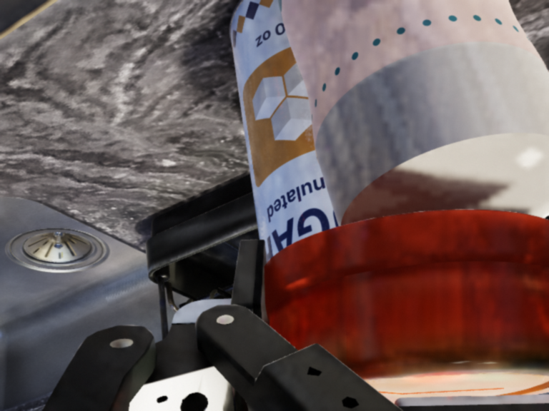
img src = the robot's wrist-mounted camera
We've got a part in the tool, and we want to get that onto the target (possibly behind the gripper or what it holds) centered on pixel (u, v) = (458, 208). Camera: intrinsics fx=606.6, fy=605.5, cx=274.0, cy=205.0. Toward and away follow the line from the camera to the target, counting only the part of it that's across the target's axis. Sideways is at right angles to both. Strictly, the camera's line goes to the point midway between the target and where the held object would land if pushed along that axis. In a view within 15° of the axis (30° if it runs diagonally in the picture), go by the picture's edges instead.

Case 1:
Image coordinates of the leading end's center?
(411,268)
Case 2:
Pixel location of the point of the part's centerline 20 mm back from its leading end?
(422,347)
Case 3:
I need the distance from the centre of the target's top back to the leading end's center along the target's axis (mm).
13
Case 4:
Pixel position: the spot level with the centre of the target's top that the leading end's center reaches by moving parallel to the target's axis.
(399,224)
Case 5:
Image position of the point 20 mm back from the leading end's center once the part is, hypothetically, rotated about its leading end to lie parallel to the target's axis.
(432,344)
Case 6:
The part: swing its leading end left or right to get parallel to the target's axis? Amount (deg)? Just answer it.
7.5° left
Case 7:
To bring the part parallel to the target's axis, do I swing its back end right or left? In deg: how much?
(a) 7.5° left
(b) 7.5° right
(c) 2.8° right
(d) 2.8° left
b
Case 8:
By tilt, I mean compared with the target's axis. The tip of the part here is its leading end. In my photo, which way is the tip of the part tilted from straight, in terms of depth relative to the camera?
Toward the camera
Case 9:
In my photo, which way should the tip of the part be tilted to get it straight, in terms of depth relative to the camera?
Away from the camera
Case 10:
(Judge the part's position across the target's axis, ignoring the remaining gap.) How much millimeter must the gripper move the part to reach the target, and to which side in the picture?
16 mm to the right
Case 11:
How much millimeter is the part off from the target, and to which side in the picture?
16 mm to the left
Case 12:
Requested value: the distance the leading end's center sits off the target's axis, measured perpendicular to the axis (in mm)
16
